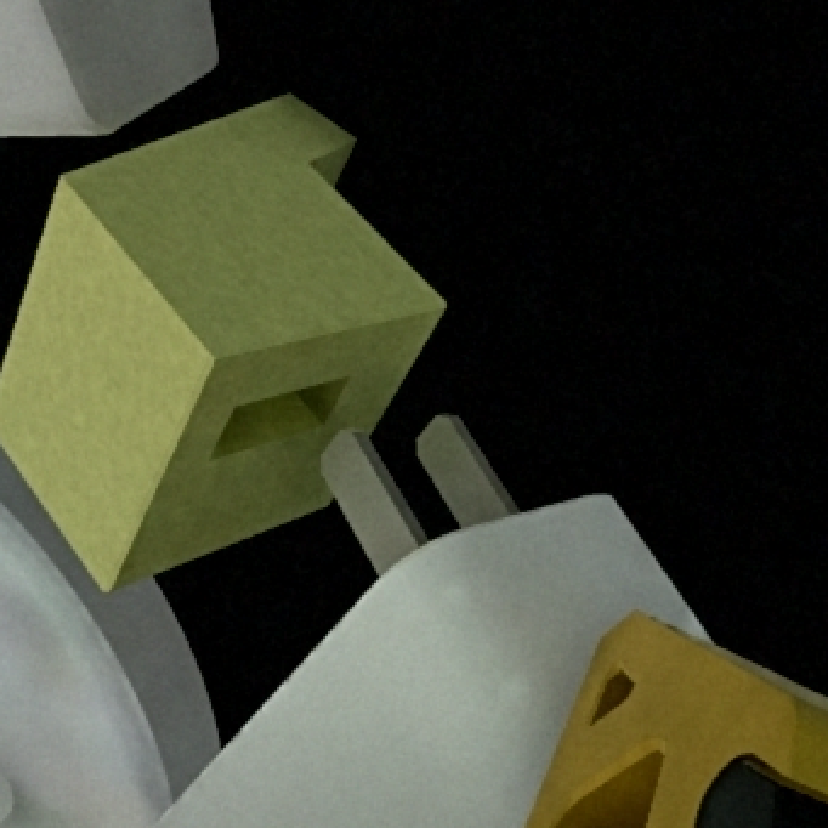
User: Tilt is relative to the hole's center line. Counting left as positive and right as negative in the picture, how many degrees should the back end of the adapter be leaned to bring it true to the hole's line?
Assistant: -10°
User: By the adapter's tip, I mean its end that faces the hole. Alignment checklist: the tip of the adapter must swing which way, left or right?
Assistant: left
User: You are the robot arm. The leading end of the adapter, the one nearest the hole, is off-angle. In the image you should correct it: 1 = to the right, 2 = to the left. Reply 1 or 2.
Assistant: 2
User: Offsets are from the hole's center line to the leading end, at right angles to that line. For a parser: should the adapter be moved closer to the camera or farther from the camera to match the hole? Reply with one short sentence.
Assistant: It should be moved closer to the camera.
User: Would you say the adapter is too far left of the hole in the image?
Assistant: No
